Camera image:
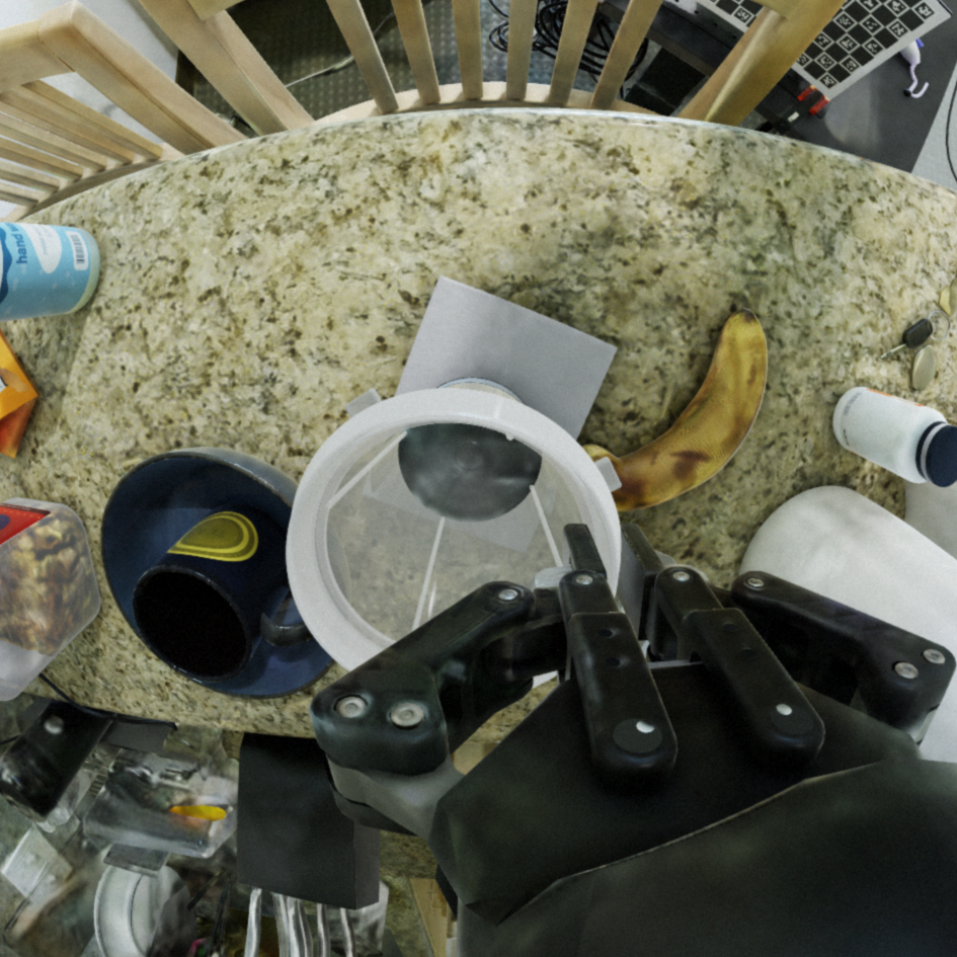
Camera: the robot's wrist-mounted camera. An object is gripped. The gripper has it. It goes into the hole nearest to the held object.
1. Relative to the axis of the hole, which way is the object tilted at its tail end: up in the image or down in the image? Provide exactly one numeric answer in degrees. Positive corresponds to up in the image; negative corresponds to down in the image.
-1
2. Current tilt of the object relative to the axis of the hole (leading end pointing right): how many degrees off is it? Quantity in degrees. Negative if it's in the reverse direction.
0
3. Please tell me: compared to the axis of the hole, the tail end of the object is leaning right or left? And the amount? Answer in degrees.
0°
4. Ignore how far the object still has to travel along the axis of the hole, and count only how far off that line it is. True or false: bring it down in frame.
True
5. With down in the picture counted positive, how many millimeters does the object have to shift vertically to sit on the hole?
5 mm
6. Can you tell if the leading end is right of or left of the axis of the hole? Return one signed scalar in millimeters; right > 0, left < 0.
1
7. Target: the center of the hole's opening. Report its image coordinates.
(472, 441)
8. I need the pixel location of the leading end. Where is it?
(472, 439)
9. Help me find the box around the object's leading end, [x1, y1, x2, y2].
[410, 377, 534, 497]
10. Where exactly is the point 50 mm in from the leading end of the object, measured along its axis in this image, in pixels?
(467, 466)
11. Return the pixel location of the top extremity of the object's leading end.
(471, 377)
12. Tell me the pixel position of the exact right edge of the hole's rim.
(536, 440)
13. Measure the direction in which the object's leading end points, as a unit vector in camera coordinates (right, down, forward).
[-0.01, -0.37, 0.93]
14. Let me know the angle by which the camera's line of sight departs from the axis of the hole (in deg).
14°
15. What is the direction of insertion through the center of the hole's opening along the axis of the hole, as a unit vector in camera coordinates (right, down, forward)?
[-0.02, -0.35, 0.94]
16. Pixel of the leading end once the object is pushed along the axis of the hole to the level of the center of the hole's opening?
(473, 433)
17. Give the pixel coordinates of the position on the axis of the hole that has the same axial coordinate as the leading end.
(471, 447)
